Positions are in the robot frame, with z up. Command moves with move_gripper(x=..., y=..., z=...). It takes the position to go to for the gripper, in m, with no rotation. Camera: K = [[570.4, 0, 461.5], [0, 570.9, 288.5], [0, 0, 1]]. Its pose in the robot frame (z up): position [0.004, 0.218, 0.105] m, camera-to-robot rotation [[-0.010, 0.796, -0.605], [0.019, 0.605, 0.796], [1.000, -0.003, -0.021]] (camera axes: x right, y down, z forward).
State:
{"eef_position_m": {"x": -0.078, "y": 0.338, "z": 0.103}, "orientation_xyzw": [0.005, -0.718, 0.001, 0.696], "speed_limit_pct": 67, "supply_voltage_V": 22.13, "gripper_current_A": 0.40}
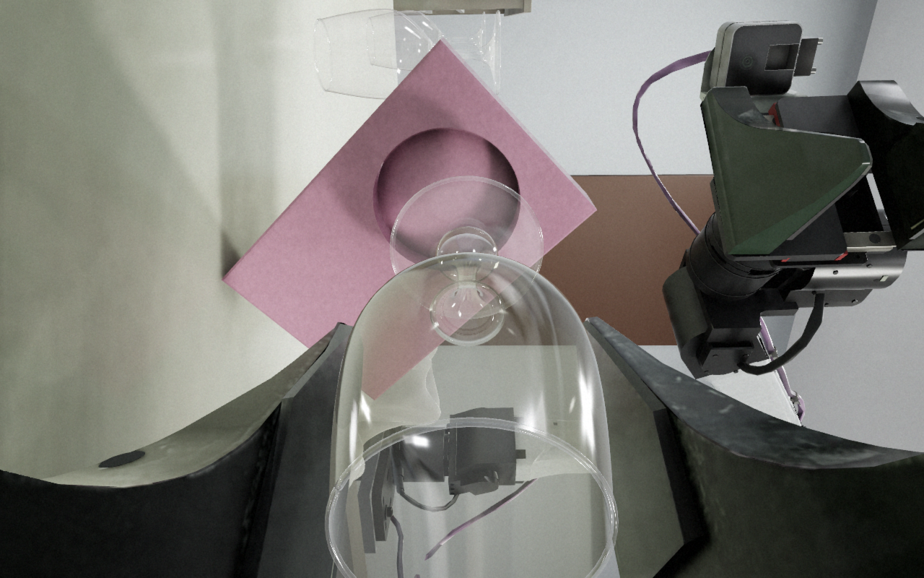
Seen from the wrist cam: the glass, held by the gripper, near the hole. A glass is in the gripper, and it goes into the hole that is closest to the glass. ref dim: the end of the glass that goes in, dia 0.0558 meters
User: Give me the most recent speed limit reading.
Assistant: 67%
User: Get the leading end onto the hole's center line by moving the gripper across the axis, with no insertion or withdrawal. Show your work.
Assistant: Now at {"x": -0.078, "y": 0.338, "z": 0.103}
Move by {"x": -0.005, "y": -0.011, "z": -0.008}
x: -0.078 - 0.005 = -0.083
y: 0.338 - 0.011 = 0.327
z: 0.103 - 0.008 = 0.095
So: move_gripper(x=-0.083, y=0.327, z=0.095)
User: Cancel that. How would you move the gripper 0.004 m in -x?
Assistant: move_gripper(x=-0.082, y=0.338, z=0.103)
